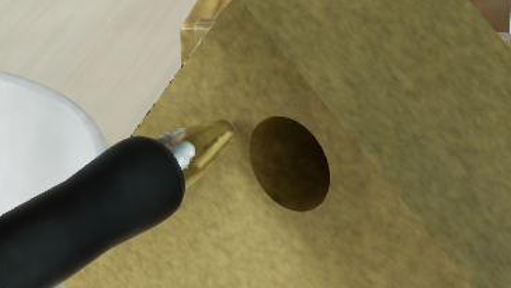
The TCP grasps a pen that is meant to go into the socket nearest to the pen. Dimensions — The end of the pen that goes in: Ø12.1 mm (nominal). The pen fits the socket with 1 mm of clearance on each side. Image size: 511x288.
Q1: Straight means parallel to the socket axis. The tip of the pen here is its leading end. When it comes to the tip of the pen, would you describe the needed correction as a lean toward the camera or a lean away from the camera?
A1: Away
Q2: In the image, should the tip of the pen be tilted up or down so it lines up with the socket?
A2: down
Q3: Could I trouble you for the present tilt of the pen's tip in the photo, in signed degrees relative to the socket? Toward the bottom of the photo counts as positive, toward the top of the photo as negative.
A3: -2.6°
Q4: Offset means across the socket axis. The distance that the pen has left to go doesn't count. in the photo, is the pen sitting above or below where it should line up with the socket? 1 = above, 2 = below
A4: 1
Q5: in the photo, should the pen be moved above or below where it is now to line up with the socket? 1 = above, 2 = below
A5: 2
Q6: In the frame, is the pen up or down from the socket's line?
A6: It's up from the line in the frame.
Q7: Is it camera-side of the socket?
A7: No.
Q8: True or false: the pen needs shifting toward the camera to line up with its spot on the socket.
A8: True
